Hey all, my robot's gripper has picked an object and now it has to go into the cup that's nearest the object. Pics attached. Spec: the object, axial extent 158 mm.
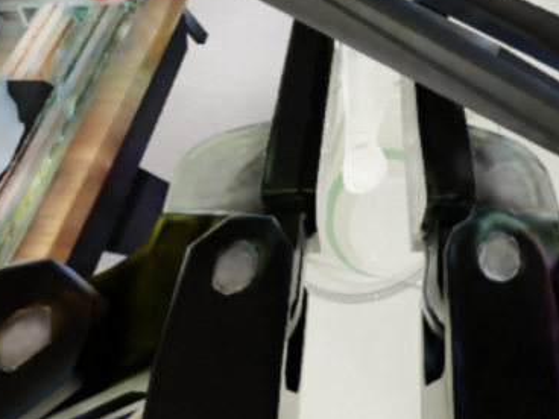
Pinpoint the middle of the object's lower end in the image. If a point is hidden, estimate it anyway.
[356, 192]
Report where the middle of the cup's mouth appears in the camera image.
[360, 173]
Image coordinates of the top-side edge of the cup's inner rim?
[367, 80]
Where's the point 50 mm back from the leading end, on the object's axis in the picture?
[359, 159]
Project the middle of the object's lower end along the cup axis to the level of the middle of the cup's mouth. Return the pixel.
[356, 192]
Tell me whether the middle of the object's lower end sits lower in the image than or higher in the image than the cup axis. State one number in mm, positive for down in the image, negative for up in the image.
8
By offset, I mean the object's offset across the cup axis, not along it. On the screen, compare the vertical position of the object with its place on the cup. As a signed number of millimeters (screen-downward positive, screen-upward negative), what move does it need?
-8 mm
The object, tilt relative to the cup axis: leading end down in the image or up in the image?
up
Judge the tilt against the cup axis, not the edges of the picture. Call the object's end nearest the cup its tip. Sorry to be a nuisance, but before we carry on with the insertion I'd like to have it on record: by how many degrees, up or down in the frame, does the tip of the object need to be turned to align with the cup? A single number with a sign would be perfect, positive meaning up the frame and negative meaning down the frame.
-2°
